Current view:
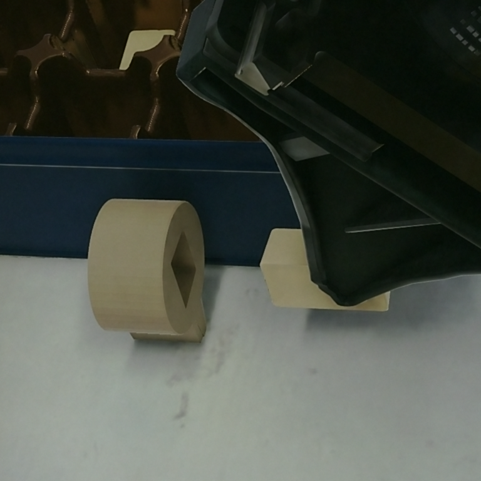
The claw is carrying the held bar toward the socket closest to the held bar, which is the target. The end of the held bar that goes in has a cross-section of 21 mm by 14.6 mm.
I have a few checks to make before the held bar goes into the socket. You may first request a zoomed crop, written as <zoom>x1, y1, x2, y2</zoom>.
<zoom>150, 140, 360, 350</zoom>
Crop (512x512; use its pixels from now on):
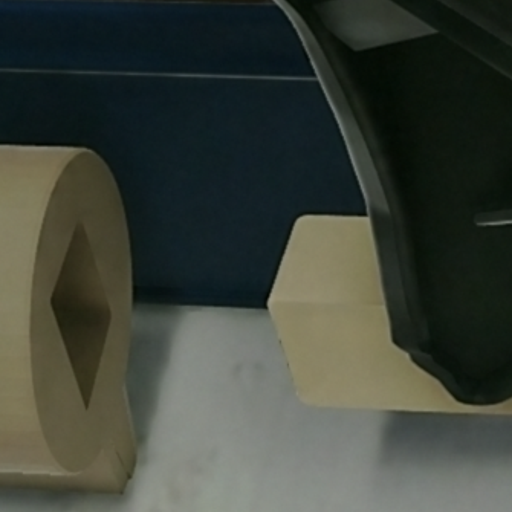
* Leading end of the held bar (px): (293, 308)
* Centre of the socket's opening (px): (82, 312)
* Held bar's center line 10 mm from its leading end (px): (371, 311)
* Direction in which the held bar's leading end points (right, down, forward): [-0.96, -0.02, 0.29]
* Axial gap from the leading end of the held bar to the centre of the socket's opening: 30.6 mm
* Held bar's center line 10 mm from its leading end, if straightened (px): (372, 312)
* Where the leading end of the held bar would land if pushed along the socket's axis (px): (58, 299)
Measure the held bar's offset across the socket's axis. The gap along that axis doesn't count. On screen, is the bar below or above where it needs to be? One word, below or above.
above
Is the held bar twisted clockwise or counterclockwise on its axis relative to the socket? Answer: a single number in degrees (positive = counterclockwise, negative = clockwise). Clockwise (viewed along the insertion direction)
1
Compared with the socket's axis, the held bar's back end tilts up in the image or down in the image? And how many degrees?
1° up
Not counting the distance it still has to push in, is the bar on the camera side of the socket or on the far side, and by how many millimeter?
On the camera side, 9.8 mm.
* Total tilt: 1°
